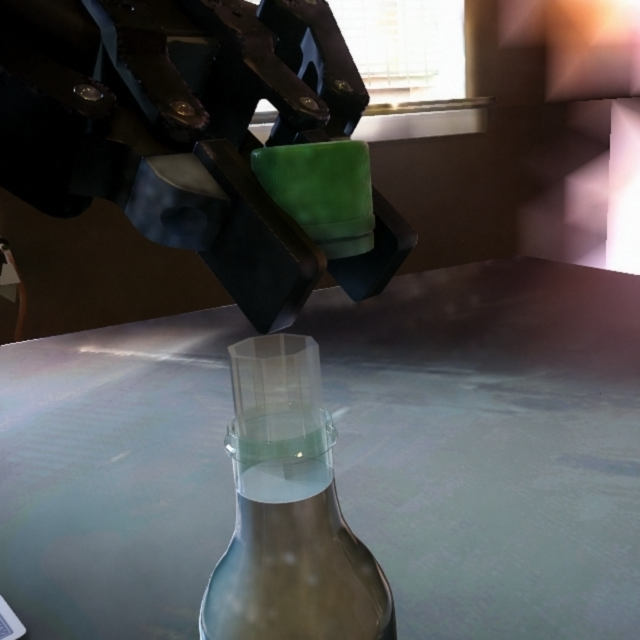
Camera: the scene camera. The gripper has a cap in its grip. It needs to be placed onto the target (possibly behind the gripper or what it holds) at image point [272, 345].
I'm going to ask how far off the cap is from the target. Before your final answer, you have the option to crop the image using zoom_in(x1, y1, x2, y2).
zoom_in(160, 130, 460, 430)
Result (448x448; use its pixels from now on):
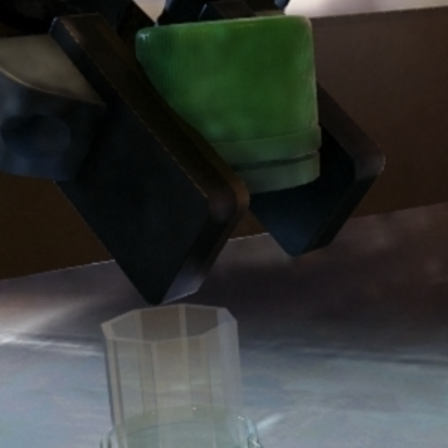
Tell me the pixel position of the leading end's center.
(235, 181)
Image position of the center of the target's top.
(168, 322)
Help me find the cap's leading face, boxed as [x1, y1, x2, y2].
[150, 167, 319, 197]
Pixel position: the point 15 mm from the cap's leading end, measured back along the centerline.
(226, 77)
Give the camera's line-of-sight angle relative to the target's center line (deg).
74
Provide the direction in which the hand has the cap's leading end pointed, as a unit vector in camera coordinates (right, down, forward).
[0.08, 0.96, 0.26]
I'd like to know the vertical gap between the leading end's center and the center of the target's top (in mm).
20
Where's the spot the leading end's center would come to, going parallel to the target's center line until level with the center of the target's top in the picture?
(244, 309)
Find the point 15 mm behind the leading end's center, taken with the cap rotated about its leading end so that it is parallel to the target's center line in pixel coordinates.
(227, 77)
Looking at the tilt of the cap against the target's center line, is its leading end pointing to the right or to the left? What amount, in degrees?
0 degrees
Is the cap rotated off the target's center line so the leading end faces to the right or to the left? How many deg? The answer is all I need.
0 degrees
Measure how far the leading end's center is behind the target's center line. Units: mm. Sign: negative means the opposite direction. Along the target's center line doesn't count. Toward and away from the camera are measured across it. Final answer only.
3
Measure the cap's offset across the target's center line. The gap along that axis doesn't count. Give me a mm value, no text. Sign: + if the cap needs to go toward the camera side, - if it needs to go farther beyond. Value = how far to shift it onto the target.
3
